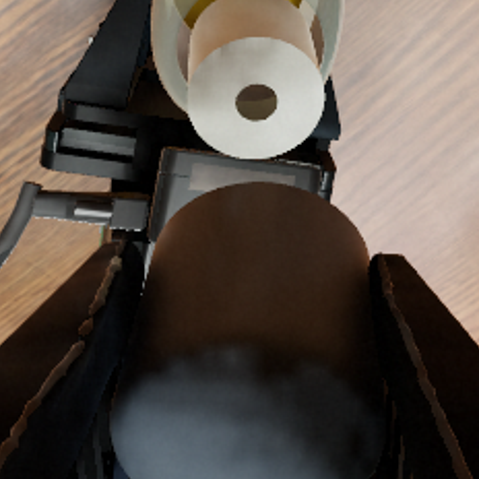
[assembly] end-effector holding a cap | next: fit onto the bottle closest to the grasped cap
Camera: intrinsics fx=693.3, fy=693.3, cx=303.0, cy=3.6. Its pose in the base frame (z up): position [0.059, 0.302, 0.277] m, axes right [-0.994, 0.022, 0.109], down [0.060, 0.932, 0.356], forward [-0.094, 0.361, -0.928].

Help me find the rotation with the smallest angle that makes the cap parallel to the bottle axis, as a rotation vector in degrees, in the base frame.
[0, -6, 0]

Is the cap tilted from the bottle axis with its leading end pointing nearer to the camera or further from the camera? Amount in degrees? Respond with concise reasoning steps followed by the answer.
Leading end at (261,274)
20 mm back along its center line: (251,395)
If it were straight, that would be at (270,394)
The difference has a component of 1.1 px nearer to the camera
At about 6.1 px/mm, that's 1.1 / 6.1 = 0.2 mm
Its rear end leans asin(0.2 / 20) = 1° that way, so its leading end points further from the camera
Final answer: 1° further

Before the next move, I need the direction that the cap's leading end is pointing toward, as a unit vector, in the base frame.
[-0.11, 0.01, -0.99]

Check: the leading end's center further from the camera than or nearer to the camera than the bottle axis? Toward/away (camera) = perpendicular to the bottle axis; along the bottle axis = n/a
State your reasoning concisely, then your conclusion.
Leading end at (261,274), bottle at (256,102)
Gap along the axis ≈ 35.1 mm
Pushed straight on, it lands at (251,144)
Its miss has a component of 40.8 px further from the camera
Scale that way ≈ 4.56 px/mm
Offset = 40.8 / 4.56 = 8.9 mm
Final answer: Further

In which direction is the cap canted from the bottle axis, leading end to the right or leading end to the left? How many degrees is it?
6° right

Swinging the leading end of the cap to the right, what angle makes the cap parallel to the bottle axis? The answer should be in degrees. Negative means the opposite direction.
-6

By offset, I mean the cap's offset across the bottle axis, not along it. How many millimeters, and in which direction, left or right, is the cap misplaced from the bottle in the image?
1.6 mm, left

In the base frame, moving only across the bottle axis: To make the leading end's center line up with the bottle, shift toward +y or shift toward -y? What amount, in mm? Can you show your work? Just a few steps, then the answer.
Move to the right ≈ 1.6 mm, along [-1.00, -0.03, 0.00]
Move further from the camera ≈ -9.0 mm, along [-0.03, 1.00, 0.00]
y: 1.6 × -0.03 + -9.0 × 1.0 = -9.0 mm
Final answer: 9.0 mm -y
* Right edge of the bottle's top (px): (325,96)
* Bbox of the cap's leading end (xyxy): [151, 181, 371, 357]
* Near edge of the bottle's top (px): (251,38)
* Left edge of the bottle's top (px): (186,109)
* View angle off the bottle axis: 29°
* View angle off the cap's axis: 42°
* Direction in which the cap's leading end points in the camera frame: [0.00, -0.36, 0.93]
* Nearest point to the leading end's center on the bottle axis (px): (268,223)
